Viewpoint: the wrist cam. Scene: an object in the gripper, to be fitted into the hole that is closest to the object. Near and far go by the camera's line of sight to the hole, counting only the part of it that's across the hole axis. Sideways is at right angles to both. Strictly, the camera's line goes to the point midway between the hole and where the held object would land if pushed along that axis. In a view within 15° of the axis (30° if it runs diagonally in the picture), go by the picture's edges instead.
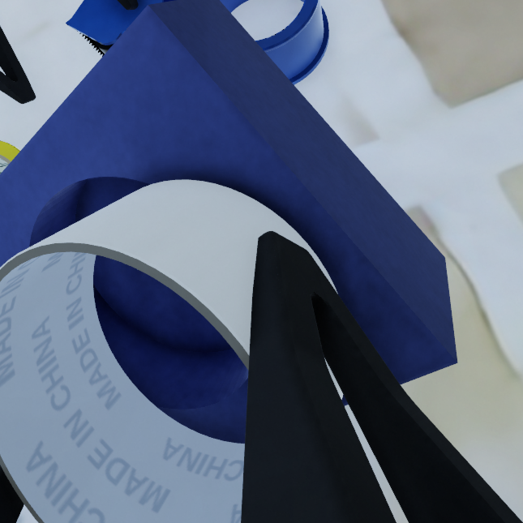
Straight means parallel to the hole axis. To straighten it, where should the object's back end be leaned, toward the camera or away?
It should be leaned away from the camera.
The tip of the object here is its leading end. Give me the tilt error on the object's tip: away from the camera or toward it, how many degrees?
Away from the camera, 4°
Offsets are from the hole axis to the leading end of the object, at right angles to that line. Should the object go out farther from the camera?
Yes
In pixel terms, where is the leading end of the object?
[201, 317]
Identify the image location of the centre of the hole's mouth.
[133, 298]
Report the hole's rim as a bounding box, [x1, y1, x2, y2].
[29, 177, 261, 408]
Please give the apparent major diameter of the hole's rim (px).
267 px
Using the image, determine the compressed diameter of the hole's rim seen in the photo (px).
191 px
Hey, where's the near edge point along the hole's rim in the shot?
[192, 207]
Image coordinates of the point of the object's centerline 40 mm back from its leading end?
[122, 413]
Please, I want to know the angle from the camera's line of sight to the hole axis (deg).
47°
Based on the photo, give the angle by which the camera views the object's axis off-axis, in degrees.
40°
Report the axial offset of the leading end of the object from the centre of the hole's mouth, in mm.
5.7 mm
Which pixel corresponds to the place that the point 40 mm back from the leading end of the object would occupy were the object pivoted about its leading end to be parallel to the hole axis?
[132, 434]
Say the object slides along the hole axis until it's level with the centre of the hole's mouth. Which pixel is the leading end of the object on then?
[208, 305]
